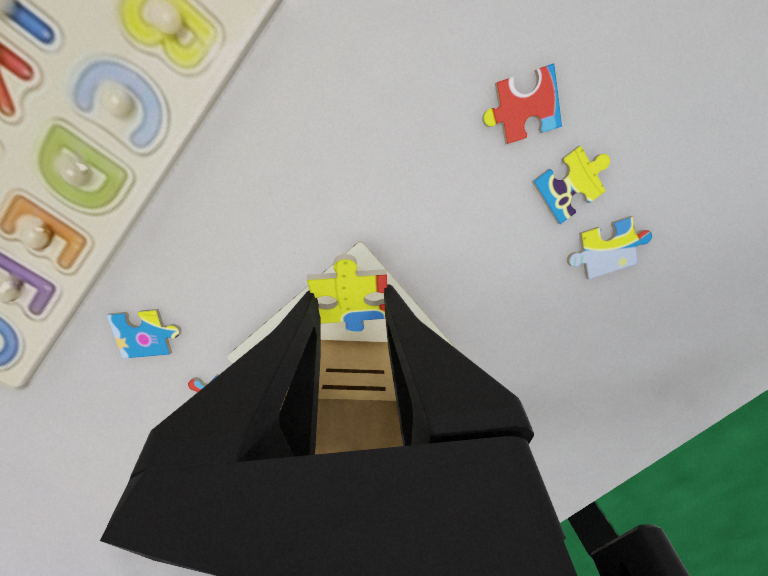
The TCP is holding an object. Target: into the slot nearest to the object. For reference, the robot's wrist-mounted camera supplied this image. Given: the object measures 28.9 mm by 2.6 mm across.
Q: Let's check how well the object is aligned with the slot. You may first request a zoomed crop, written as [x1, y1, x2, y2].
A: [200, 210, 470, 480]
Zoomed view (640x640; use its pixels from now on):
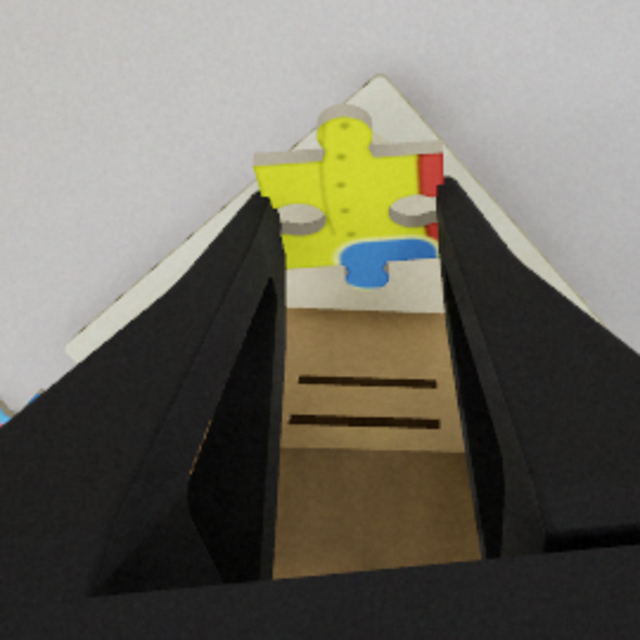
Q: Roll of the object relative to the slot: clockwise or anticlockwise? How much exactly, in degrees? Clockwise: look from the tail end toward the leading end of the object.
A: Anticlockwise, 3°
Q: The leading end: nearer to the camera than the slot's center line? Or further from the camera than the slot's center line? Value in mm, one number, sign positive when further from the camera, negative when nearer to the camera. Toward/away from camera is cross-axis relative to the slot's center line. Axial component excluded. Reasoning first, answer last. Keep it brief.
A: Leading end at (368, 284), slot at (364, 421)
Gap along the axis ≈ 27.7 mm
Pushed straight in, it lands at (363, 410)
Its miss has a component of 11.2 px further from the camera
Scale that way ≈ 2.94 px/mm
Offset = 11.2 / 2.94 = 3.8 mm
=> 3.8
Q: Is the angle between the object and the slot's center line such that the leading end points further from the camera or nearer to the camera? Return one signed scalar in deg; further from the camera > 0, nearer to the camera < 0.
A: 34
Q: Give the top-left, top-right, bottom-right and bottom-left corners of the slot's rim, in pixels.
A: (289, 414), (439, 418), (440, 429), (287, 424)
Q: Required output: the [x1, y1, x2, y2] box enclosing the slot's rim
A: [287, 414, 440, 429]
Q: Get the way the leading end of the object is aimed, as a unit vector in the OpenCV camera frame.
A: [0.02, 0.62, 0.78]
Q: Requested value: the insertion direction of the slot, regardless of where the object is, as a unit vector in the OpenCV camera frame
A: [-0.06, 0.95, 0.30]
